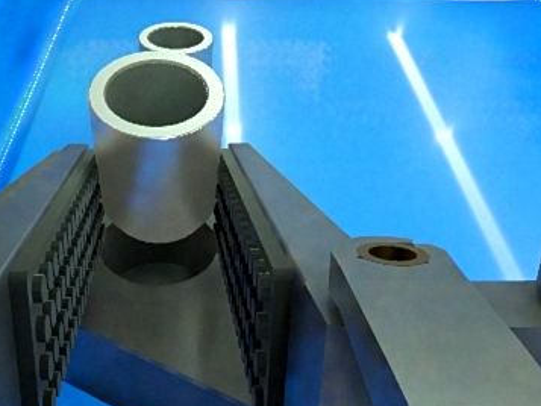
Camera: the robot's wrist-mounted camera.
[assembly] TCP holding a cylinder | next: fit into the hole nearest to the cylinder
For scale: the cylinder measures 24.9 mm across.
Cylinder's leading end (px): (159, 206)
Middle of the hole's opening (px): (158, 243)
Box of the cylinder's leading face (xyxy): [111, 172, 207, 244]
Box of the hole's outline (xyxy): [98, 207, 217, 285]
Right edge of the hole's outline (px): (217, 242)
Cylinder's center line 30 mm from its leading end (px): (156, 96)
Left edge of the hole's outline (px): (98, 245)
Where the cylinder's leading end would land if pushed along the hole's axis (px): (160, 242)
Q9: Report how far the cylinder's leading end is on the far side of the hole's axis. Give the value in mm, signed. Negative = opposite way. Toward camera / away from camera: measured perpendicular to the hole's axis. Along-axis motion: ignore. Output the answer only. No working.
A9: +0.6
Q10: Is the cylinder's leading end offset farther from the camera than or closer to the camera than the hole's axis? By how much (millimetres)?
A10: Farther, 0.6 mm
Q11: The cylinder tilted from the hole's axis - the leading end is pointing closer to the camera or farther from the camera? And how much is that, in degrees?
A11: Farther, 11°
